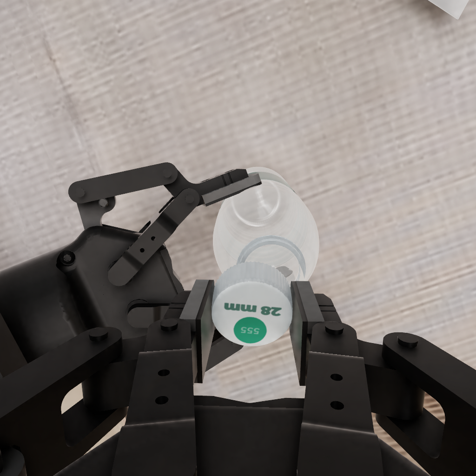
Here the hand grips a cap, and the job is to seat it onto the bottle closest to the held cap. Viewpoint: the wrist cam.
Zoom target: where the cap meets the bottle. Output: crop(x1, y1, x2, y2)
crop(190, 210, 360, 380)
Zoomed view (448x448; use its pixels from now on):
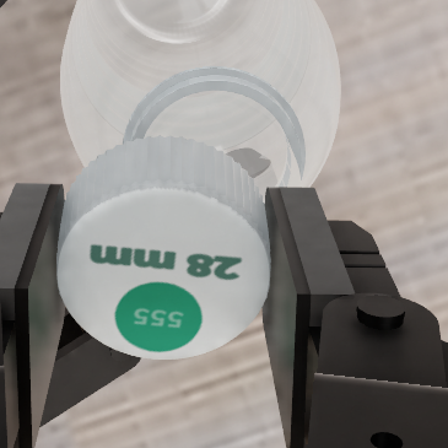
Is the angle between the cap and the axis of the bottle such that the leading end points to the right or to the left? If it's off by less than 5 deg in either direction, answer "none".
none
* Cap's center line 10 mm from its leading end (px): (163, 264)
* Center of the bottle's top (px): (219, 189)
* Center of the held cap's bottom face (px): (163, 224)
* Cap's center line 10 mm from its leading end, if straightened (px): (165, 251)
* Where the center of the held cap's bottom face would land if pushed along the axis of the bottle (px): (162, 199)
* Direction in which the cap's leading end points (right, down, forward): [0.04, -0.43, 0.90]
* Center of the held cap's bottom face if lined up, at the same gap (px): (224, 214)
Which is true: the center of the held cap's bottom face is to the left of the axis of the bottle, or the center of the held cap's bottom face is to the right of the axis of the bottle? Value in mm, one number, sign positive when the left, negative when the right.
9.2
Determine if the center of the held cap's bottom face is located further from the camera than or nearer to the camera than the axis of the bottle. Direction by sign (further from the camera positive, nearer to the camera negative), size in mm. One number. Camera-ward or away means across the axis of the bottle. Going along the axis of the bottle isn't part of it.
0.5
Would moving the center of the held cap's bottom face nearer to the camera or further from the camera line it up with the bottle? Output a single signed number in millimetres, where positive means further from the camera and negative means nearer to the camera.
-0.5
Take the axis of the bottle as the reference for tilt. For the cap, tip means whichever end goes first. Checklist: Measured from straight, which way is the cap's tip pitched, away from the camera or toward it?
The tip is pitched 12° toward the camera.
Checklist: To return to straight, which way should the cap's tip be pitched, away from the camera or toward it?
The tip should be pitched 12° away from the camera.
